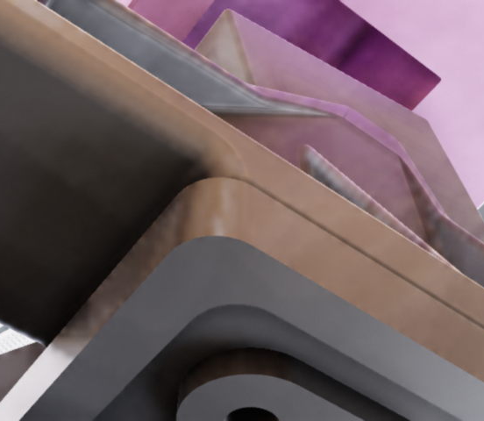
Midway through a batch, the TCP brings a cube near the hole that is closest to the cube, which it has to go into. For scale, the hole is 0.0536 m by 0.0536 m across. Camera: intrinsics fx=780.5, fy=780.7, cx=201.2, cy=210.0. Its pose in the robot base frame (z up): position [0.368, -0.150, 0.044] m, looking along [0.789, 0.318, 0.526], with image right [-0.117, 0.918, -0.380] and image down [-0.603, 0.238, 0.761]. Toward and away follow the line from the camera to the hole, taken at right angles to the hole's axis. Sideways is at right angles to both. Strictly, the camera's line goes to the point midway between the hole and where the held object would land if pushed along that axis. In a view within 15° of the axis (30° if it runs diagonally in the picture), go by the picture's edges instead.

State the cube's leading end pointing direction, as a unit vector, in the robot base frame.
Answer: [0.99, -0.08, -0.12]
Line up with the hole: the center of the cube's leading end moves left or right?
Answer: right
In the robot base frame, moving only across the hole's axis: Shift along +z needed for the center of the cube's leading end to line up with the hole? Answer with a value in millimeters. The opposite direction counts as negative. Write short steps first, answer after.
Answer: Move right ≈ 7.2 mm, along [0.08, 0.67, -0.74]
Move to the far side ≈ -3.0 mm, along [0.09, 0.73, 0.68]
z: 7.2 × -0.74 + -3.0 × 0.68 = -7.4 mm
Answer: -7.4
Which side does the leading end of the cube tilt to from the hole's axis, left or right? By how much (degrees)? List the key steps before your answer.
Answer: Leading end at (252, 159)
10 mm back along its center line: (262, 193)
If it were straight, that would be at (266, 189)
The difference has a component of 5.7 px left
At about 5.12 px/mm, that's 5.7 / 5.12 = 1.1 mm
Its tail end leans asin(1.1 / 10) = 6° that way, so its leading end points right
Answer: right, 6°
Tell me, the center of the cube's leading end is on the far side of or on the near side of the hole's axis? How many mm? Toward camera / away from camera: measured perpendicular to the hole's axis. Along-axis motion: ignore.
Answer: far side, 3.0 mm
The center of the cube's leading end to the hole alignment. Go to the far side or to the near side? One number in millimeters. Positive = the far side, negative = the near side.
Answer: -3.0
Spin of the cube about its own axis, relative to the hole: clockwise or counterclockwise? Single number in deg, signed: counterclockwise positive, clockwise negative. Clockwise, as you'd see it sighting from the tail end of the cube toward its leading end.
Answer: 5
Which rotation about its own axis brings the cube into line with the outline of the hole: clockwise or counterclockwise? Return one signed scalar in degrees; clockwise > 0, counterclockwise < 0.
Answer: 5
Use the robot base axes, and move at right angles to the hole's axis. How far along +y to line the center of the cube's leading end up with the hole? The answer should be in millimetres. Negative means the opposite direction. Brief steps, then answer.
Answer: Move right ≈ 7.2 mm, along [0.08, 0.67, -0.74]
Move to the far side ≈ -3.0 mm, along [0.09, 0.73, 0.68]
y: 7.2 × 0.67 + -3.0 × 0.73 = 2.6 mm
Answer: 2.6
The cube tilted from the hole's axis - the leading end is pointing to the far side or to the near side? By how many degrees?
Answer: near side, 3°
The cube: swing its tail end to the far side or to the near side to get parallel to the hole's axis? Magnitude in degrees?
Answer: near side, 3°
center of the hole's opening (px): (271, 118)
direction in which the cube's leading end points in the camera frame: [-0.15, -0.71, 0.69]
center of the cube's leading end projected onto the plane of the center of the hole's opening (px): (245, 144)
